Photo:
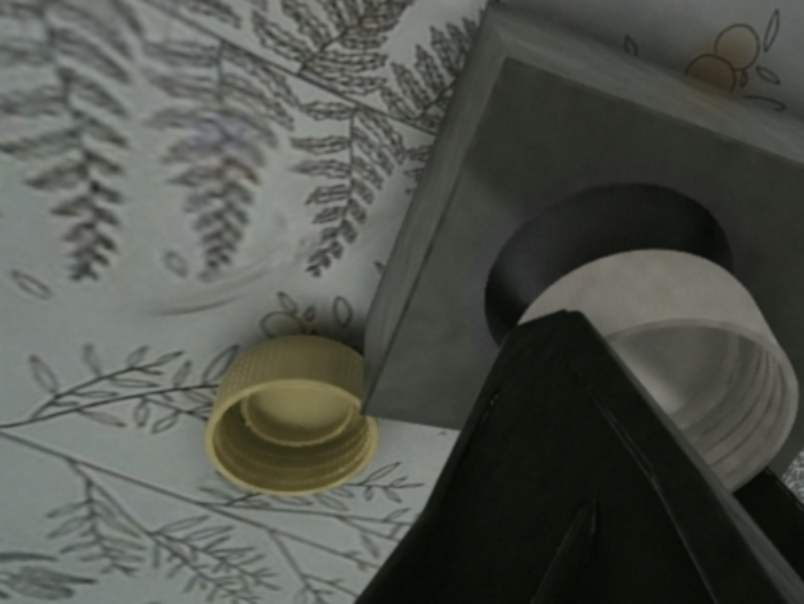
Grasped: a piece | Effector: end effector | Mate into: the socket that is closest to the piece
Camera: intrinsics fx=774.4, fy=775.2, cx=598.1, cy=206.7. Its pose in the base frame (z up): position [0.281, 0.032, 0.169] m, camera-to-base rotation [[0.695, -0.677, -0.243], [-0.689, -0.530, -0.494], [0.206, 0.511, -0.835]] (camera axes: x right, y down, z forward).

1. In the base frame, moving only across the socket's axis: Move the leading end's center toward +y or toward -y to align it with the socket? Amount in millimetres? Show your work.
Move to the right ≈ 0.0 mm, along [0.88, -0.48, 0.00]
Move away from the viewer ≈ -4.8 mm, along [-0.48, -0.88, 0.00]
y: 0.0 × -0.48 + -4.8 × -0.88 = 4.2 mm
Answer: +y, 4.2 mm
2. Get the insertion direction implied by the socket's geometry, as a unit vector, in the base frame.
[0.00, 0.00, -1.00]
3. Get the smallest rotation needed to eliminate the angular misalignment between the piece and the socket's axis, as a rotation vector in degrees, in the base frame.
[0, 2, 0]
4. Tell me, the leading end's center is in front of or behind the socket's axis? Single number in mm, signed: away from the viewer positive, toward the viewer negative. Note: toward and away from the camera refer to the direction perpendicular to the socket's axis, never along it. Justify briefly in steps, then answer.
Leading end at (632, 349), socket at (612, 293)
Gap along the axis ≈ 8.6 mm
Pushed straight in, it lands at (620, 314)
Its miss has a component of 22.6 px away from the viewer
Scale that way ≈ 4.71 px/mm
Offset = 22.6 / 4.71 = 4.8 mm
Answer: 4.8
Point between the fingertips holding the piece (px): (690, 383)
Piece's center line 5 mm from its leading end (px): (640, 372)
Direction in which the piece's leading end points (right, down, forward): [-0.18, -0.53, 0.83]
